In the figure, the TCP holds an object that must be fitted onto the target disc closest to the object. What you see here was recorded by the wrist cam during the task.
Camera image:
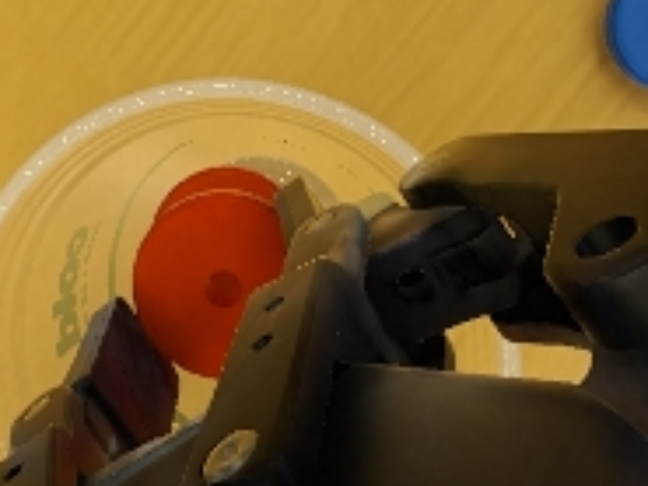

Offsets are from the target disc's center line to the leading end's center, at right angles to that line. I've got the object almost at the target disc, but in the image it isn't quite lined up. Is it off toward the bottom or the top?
bottom
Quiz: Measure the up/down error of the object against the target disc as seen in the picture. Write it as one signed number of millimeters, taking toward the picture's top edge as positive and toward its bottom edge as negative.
-1.5 mm
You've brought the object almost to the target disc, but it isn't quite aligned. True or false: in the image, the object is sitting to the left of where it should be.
False
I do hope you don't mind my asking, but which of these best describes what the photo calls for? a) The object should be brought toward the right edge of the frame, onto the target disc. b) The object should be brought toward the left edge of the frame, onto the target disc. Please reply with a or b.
b
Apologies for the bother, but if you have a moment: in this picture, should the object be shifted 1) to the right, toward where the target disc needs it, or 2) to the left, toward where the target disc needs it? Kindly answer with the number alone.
2
